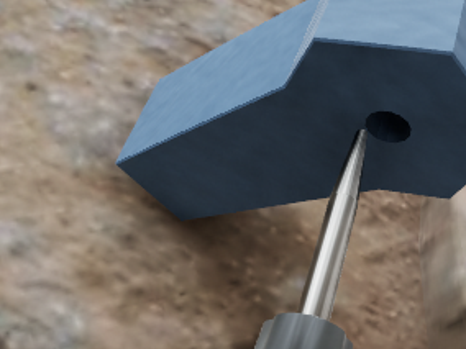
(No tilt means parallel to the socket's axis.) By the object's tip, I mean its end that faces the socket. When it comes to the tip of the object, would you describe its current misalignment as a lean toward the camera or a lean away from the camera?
Away

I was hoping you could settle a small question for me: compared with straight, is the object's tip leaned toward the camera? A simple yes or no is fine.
No

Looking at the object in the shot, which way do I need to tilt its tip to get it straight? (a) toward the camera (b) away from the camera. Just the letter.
a

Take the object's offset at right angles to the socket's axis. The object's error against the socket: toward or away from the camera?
Away

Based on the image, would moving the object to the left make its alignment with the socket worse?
Yes

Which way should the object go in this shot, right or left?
It should go right.

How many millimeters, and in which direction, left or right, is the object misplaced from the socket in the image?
5.0 mm, left
